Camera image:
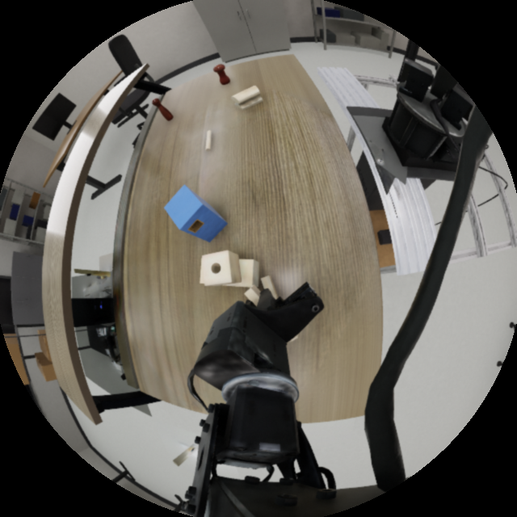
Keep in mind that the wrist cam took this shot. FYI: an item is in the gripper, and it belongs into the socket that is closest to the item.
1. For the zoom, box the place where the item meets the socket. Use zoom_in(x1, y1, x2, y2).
zoom_in(180, 200, 300, 320)
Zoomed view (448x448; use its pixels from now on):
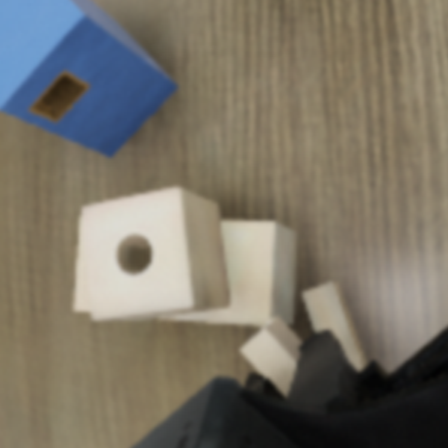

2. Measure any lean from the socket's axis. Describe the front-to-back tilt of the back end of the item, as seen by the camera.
Leaning away from the camera

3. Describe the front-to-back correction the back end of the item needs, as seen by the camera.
Leaning toward the camera

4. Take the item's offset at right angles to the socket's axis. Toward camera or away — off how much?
7 mm away from the camera.

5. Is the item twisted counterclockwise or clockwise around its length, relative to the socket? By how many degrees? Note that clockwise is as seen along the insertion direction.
Can't tell exactly from this view: somewhere between 10.0° clockwise and 26.0° counterclockwise. A closer look or another angle would help.

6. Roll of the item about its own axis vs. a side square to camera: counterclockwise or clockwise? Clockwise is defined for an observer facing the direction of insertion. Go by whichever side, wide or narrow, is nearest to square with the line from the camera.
counterclockwise

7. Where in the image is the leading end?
[258, 332]

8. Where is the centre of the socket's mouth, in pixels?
[60, 97]

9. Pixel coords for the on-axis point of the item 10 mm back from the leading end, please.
[284, 360]

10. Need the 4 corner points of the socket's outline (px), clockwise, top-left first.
[63, 74], [86, 87], [57, 119], [32, 108]

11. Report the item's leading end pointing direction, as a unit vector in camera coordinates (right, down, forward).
[-0.67, -0.74, 0.04]

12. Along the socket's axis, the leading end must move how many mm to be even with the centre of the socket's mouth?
89 mm

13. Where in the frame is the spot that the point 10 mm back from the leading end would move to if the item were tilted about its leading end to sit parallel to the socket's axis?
[284, 360]
